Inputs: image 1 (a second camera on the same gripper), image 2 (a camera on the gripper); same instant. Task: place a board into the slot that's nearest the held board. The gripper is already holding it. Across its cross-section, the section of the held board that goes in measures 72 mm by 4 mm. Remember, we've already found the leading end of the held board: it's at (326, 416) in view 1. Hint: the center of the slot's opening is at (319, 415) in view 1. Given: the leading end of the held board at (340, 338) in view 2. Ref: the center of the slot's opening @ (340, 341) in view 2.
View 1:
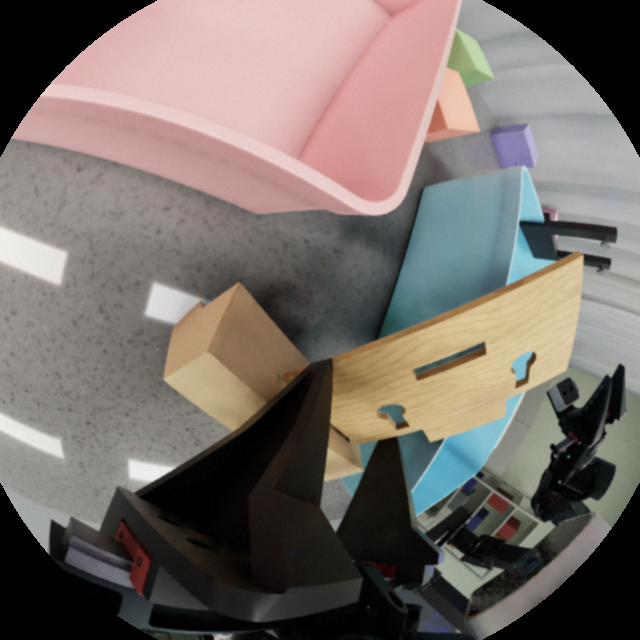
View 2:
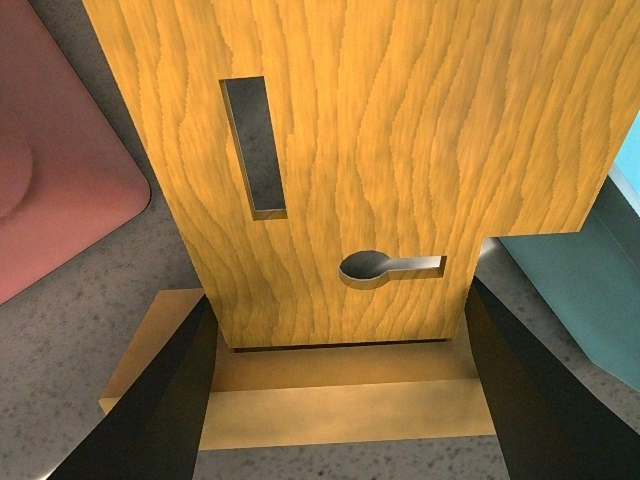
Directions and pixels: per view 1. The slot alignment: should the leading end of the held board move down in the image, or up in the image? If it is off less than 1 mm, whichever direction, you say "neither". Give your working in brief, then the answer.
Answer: Leading end at (326, 416), slot at (319, 415)
Gap along the axis ≈ 3.9 mm
Pushed straight in, it lands at (319, 418)
Its miss has a component of 3.1 px down in the image
Scale that way ≈ 1.87 px/mm
Offset = 3.1 / 1.87 = 1.7 mm
Answer: up

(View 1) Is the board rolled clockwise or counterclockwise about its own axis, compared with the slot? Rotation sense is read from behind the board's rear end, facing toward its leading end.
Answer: clockwise

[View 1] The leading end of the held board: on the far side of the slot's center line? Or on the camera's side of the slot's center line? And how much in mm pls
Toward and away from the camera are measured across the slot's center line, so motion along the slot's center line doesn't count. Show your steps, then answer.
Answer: View 1: leading end at (326, 416), slot at (319, 415)
View 2: leading end at (340, 338), slot at (340, 341)
Let g be the gap along the axis, d the offset away from view 1's camera, and s the offset downward in view 1
s ≈ 1.7 mm
In view 1 it looks 3.0 mm out along the axis: 0.92 g + 0.4 d = 3.0
In view 2 it looks 0.0 mm across the axis (right is positive): 0.77 d + 0.64 s = 0.0
Solving: g = 3.9 mm, d = -1.4 mm
Answer: 1.4 mm to the camera's side

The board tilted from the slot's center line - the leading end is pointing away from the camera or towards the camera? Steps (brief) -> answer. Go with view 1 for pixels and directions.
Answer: If it were straight, the board would be seen about 68° from end-on
It's seen about 61° from end-on
Its rear end leans 68 - 61 = 7° towards the camera, so its leading end points away from the camera
Answer: away
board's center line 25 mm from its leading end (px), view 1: (371, 405)
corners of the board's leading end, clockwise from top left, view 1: (284, 373), (356, 439), (356, 444), (282, 380)
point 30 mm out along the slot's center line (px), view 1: (372, 394)
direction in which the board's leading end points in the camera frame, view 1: [-0.84, 0.37, 0.40]
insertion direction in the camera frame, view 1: [-0.86, 0.45, 0.25]
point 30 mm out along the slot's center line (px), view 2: (338, 267)
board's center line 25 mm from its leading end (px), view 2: (336, 285)
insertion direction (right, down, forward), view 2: [0.05, 0.86, 0.51]
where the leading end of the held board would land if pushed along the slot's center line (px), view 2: (340, 346)
